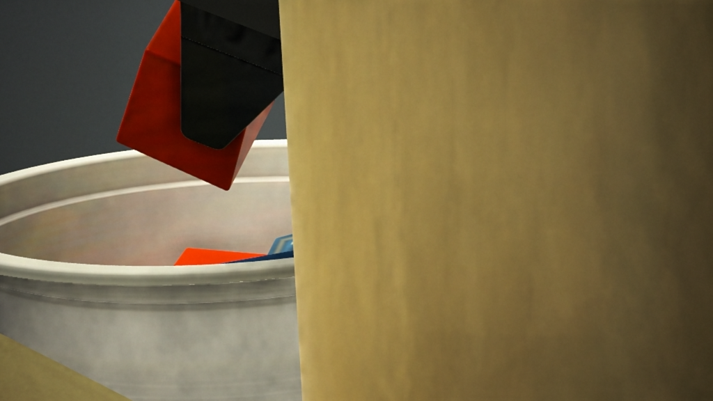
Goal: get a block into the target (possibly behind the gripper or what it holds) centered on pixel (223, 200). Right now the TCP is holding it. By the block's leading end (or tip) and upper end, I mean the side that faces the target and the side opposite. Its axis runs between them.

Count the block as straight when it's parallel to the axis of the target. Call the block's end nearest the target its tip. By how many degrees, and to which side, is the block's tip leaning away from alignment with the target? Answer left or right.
21 degrees, left
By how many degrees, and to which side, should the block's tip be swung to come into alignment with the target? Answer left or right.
21 degrees, right
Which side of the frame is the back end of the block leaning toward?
Right
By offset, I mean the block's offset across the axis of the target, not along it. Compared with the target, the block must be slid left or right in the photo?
Right
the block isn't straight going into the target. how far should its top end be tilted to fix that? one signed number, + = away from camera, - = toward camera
+27°
